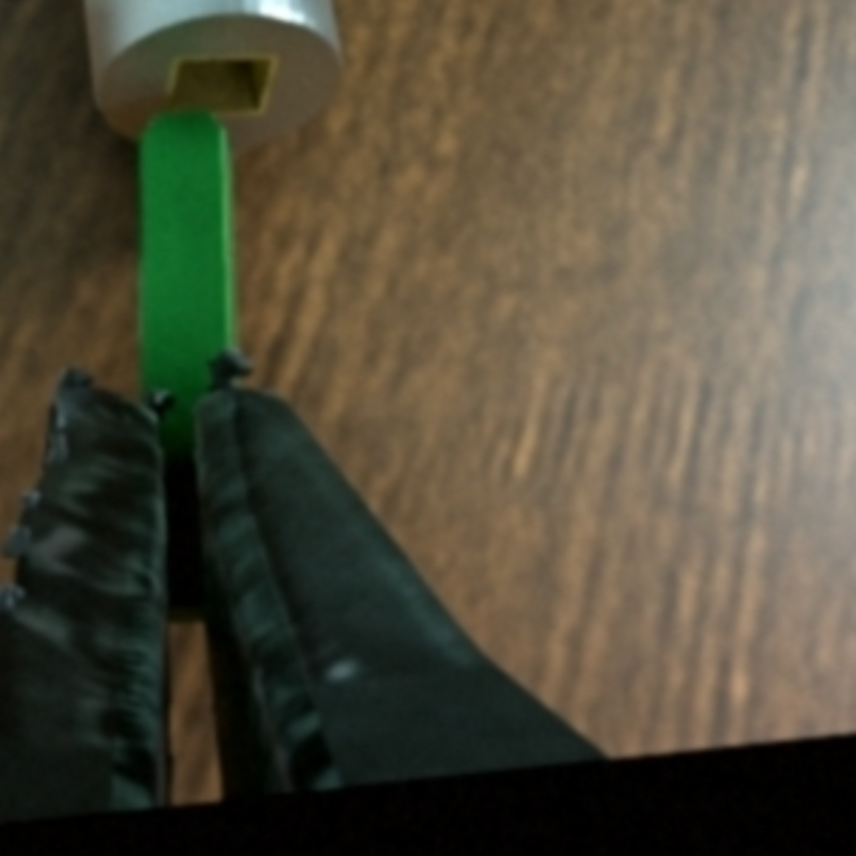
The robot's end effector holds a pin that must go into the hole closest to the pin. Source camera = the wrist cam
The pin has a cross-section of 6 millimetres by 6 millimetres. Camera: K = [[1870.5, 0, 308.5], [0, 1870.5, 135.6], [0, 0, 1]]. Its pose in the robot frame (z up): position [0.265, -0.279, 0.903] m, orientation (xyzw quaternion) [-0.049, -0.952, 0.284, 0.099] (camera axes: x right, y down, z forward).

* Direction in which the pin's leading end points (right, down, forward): [-0.05, -0.84, 0.53]
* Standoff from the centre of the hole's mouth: 3 mm
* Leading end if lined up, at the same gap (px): (225, 124)
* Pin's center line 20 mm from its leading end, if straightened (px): (220, 374)
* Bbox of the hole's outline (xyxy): [168, 58, 272, 113]
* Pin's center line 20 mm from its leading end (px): (190, 377)
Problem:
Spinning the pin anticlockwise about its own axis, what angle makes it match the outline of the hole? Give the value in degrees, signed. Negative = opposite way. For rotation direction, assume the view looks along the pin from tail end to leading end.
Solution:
-14.2
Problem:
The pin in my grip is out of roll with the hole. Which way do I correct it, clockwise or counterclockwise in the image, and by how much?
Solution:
Clockwise, by 14.2°.
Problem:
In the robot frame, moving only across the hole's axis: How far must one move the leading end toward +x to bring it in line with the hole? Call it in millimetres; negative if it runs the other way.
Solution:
-3
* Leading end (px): (185, 124)
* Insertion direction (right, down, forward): [-0.15, -0.83, 0.53]
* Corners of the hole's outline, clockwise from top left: (179, 60), (272, 58), (258, 111), (168, 113)
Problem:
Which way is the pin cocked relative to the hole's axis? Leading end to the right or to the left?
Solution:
Right
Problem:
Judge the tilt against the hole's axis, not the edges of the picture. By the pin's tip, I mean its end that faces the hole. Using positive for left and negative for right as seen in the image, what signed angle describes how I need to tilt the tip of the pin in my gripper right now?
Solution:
5.6°
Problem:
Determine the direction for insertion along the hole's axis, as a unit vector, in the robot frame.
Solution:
[0.00, -1.00, 0.00]
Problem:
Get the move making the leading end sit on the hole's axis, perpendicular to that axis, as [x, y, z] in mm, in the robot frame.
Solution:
[-2.9, 0.0, -0.2]
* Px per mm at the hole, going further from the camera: 7.6
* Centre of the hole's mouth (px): (219, 86)
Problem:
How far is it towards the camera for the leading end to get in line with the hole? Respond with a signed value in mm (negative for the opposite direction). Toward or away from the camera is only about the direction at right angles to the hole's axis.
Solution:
-1
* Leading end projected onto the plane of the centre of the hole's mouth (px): (180, 86)
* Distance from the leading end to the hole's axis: 3 mm
